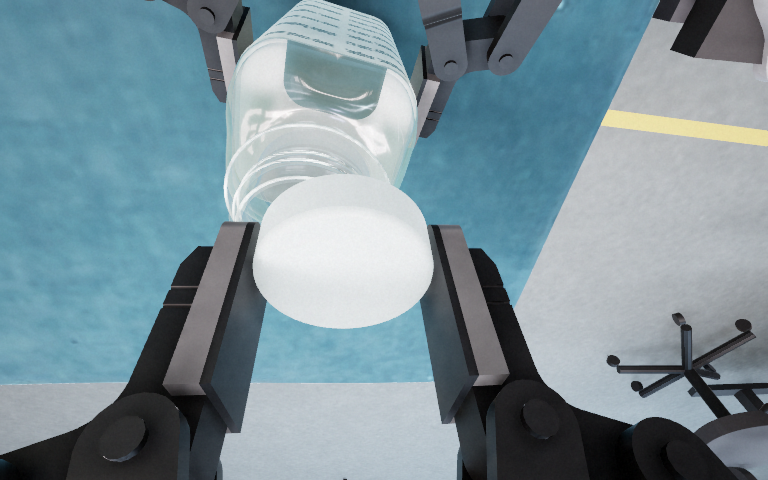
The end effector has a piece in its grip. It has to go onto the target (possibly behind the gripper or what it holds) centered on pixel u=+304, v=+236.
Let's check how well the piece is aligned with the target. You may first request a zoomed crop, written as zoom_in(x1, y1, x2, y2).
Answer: zoom_in(130, 0, 550, 420)
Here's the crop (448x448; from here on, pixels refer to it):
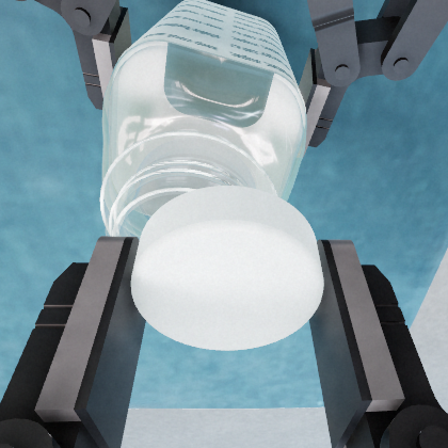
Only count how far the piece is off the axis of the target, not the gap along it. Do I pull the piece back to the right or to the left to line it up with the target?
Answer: left
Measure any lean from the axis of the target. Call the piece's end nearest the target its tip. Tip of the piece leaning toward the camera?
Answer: Yes
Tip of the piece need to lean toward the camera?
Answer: No
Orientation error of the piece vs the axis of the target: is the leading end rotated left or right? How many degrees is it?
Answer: left, 1°
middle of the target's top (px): (186, 252)
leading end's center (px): (230, 259)
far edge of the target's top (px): (183, 303)
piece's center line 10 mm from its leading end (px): (229, 293)
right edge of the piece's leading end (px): (314, 266)
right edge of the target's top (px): (258, 259)
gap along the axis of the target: 1.7 mm
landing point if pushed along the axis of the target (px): (230, 254)
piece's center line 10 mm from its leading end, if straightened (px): (229, 290)
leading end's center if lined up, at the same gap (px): (185, 256)
